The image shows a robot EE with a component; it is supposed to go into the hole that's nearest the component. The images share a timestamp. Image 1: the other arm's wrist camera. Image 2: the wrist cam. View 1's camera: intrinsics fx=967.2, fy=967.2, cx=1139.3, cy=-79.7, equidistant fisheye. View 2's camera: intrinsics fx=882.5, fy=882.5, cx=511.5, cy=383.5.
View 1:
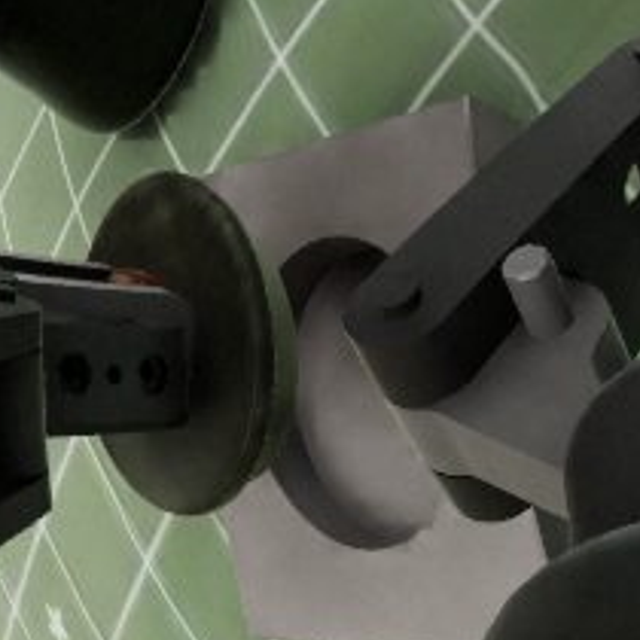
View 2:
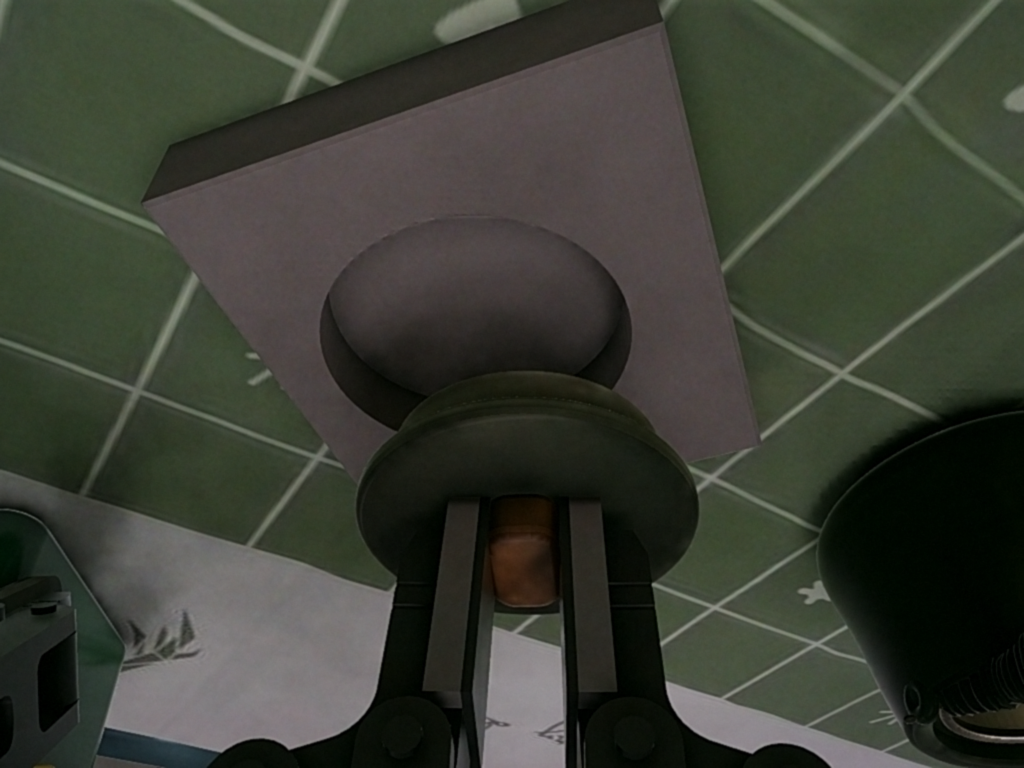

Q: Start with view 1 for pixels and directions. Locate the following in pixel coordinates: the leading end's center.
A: [213, 349]
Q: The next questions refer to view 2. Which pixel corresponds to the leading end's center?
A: [527, 464]
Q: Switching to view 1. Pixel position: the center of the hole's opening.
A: [342, 392]
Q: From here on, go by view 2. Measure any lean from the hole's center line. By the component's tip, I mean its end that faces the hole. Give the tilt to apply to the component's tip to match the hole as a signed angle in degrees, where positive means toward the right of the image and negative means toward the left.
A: -2°
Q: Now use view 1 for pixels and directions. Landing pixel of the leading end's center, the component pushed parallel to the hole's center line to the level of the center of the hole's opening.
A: [313, 361]
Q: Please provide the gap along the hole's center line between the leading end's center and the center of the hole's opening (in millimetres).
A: 28 mm
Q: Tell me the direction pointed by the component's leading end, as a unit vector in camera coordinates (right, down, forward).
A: [-0.06, 0.43, 0.90]
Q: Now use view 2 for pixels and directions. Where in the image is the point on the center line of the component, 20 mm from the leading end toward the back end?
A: [526, 557]
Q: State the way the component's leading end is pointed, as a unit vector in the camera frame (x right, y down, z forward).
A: [0.02, -0.71, 0.70]
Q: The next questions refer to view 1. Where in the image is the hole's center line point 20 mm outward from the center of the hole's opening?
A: [271, 387]
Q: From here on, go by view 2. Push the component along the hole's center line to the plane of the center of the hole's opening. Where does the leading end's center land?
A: [522, 359]
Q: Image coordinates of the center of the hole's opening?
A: [476, 346]
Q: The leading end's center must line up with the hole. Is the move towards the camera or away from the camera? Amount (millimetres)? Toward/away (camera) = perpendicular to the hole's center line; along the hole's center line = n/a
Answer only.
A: towards, 4 mm
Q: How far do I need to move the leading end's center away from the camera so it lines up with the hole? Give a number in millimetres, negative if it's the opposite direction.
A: -4
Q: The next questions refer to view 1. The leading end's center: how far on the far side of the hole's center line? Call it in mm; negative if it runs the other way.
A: 8
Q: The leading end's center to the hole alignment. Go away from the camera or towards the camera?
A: towards
